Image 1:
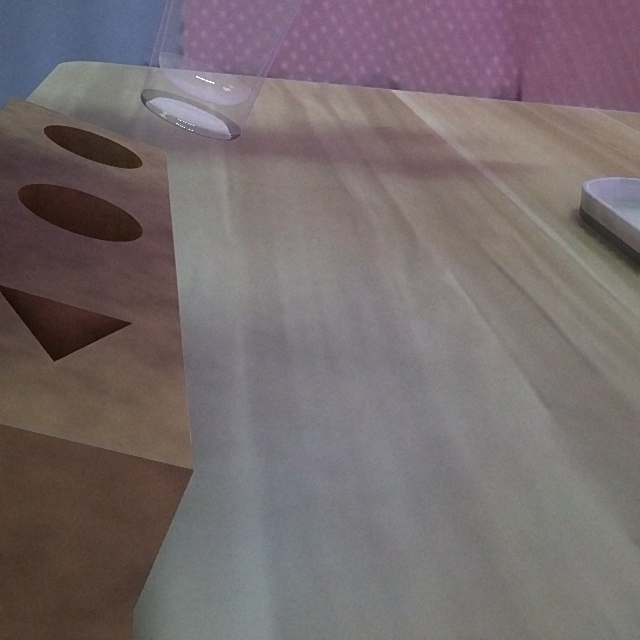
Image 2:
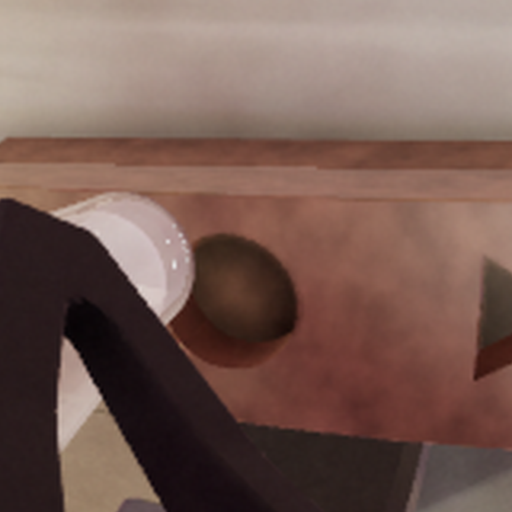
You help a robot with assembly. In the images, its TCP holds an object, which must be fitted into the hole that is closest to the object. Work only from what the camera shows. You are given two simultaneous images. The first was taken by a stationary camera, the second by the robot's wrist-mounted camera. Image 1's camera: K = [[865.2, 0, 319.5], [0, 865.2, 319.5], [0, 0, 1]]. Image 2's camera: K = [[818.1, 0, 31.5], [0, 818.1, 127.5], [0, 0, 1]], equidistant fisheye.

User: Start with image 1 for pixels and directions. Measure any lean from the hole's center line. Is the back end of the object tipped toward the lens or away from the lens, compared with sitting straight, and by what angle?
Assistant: Toward the lens, 2°

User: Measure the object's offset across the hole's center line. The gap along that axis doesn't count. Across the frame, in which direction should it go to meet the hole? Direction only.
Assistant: left

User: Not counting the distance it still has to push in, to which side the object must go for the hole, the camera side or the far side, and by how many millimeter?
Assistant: To the camera side, 8.7 mm.

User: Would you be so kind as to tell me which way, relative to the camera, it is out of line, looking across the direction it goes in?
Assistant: Away from the camera
